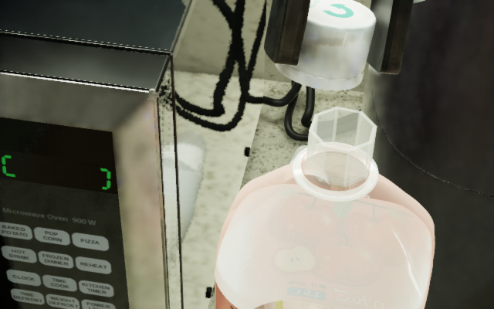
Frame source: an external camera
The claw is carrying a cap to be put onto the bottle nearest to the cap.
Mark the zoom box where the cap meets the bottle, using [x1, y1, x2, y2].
[170, 0, 420, 250]
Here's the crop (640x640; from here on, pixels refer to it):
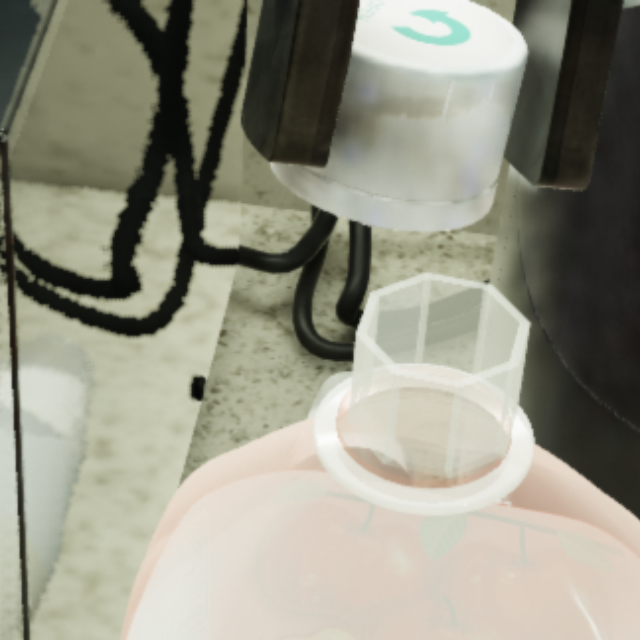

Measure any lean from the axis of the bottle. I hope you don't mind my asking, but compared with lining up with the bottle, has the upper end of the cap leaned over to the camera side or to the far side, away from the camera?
Far side

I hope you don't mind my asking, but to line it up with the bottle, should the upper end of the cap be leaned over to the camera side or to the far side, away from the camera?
Camera side

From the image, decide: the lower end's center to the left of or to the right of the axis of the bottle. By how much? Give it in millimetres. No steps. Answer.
11.0 mm left

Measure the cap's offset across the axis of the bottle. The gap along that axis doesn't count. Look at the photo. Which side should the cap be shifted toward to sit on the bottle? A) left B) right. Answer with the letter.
B

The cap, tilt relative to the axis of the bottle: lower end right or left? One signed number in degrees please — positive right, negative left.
-7

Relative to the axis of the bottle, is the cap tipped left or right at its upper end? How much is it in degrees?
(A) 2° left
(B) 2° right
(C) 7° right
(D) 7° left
C

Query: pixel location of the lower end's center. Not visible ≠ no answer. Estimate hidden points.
[380, 178]

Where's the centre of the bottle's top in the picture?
[444, 328]

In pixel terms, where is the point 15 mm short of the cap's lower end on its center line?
[404, 78]

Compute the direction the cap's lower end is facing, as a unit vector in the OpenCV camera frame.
[-0.17, 0.84, 0.52]

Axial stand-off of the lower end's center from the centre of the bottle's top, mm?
26.1 mm

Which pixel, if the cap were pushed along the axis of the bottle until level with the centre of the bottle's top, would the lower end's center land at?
[367, 325]

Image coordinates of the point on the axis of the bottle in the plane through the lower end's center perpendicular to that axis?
[461, 182]
